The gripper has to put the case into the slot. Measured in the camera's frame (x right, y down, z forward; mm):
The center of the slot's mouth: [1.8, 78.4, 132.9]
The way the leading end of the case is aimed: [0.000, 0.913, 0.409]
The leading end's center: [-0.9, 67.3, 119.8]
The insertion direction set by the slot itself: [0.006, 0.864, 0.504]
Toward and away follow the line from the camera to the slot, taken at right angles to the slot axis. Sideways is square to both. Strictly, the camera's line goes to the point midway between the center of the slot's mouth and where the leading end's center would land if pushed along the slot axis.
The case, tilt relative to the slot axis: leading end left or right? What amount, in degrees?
0°
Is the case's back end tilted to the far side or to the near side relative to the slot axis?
Far side
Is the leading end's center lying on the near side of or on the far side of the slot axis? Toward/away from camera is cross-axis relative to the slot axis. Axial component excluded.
Near side
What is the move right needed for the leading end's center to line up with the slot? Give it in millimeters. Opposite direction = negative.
2.6
